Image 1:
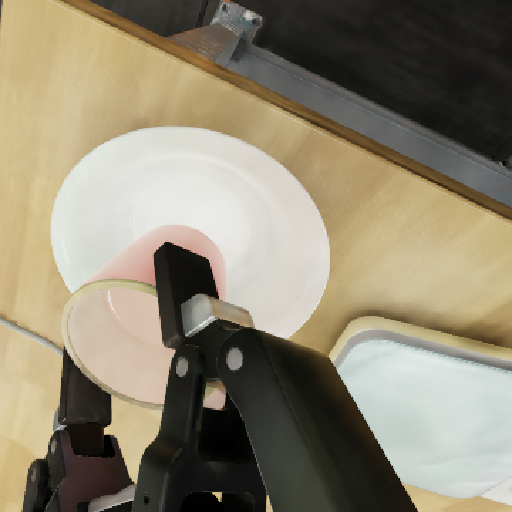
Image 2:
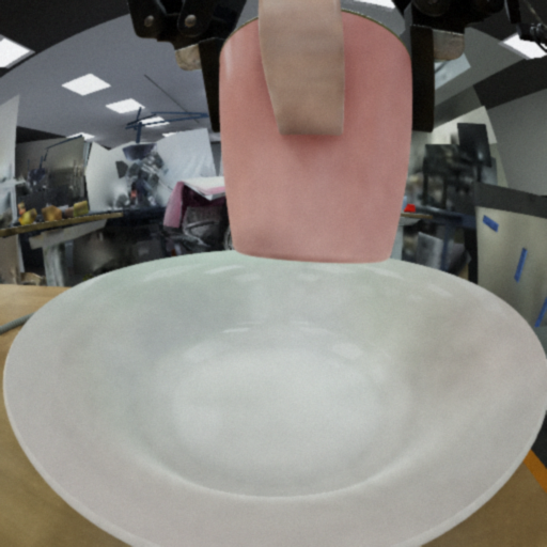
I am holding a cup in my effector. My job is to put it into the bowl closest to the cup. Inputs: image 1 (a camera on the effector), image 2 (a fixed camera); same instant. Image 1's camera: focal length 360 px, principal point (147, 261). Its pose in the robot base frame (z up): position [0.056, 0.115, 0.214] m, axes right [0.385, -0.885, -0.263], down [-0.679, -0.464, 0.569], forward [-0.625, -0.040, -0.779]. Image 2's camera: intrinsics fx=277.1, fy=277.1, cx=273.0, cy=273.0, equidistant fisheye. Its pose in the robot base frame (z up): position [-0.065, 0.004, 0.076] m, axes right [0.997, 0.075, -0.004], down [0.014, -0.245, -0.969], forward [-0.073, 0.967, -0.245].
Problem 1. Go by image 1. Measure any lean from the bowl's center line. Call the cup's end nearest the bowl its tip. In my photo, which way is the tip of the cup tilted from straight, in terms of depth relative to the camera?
Away from the camera

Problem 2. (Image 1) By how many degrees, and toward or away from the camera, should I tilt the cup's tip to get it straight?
3.0 degrees, toward the camera.

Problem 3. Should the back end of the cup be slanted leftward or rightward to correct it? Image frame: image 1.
It should be slanted rightward.

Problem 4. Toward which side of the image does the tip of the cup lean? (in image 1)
Right

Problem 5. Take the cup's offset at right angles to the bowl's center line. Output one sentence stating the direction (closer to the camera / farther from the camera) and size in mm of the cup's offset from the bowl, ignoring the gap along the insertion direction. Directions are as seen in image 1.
The cup is 11 mm closer to the camera.

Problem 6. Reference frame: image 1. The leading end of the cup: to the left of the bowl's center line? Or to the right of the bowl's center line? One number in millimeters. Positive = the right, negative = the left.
1
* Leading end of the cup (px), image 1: (179, 265)
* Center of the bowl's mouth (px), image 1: (176, 268)
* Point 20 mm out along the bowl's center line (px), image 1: (169, 290)
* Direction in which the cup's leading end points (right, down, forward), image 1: [0.33, -0.50, 0.80]
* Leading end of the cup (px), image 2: (311, 254)
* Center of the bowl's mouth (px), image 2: (276, 287)
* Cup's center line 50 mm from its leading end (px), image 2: (315, 106)
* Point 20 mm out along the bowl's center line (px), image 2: (276, 225)
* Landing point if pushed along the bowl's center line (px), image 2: (310, 286)
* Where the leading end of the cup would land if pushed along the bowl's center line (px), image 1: (183, 254)
